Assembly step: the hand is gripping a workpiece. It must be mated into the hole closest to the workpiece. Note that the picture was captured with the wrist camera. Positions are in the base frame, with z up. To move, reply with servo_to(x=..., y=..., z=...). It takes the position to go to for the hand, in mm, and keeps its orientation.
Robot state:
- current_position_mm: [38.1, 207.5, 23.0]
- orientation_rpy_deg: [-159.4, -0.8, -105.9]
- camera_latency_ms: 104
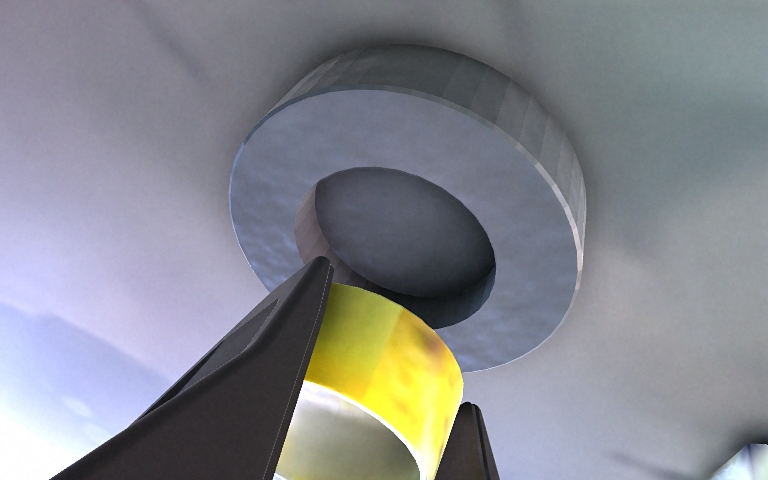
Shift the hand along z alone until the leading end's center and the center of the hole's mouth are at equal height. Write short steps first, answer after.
Now at [38.1, 207.5, 23.0]
Move by [0.0, 0.0, -21.5]
x: 38.1 + 0.0 = 38.1
y: 207.5 + 0.0 = 207.5
z: 23.0 - 21.5 = 1.5
Answer: servo_to(x=38.1, y=207.5, z=1.5)
